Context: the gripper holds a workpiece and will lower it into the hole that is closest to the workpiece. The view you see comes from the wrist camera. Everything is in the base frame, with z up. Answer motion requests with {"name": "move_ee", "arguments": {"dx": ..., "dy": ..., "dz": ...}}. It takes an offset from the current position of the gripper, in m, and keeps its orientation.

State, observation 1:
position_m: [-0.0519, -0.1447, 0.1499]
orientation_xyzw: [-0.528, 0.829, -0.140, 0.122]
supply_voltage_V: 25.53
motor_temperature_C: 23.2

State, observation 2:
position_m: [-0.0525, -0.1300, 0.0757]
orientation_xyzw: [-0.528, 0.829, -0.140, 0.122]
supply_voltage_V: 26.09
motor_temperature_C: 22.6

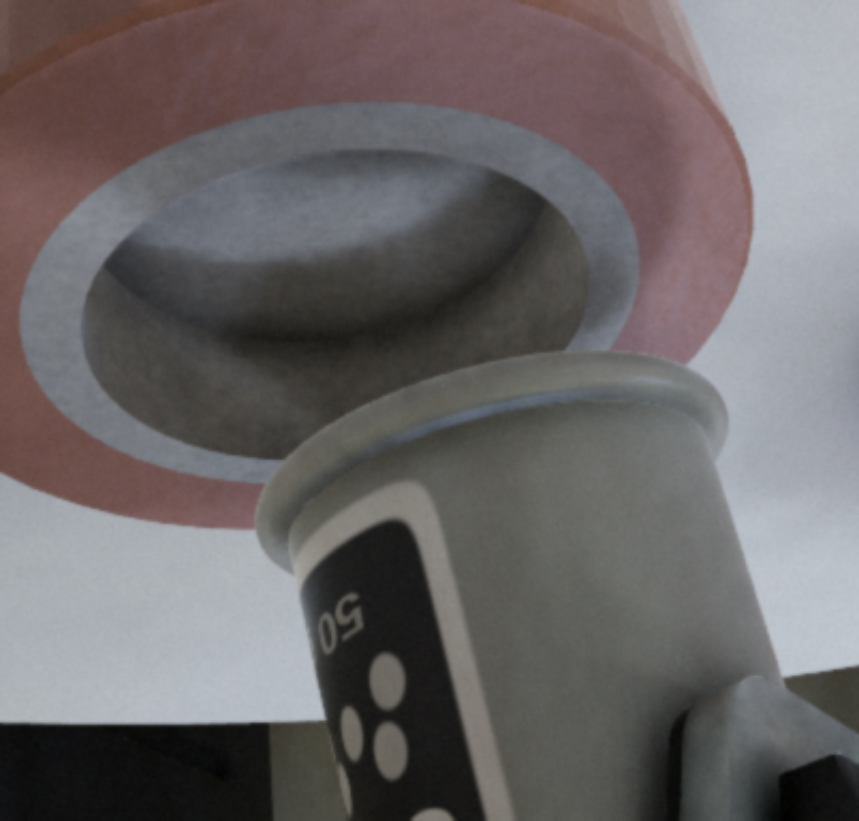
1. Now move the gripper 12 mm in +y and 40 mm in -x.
{"name": "move_ee", "arguments": {"dx": -0.0400, "dy": 0.0120, "dz": 0.0000}}

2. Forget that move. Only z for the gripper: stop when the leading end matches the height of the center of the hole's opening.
{"name": "move_ee", "arguments": {"dx": 0.0000, "dy": 0.0000, "dz": -0.0152}}

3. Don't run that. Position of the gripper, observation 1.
[-0.0519, -0.1447, 0.1499]
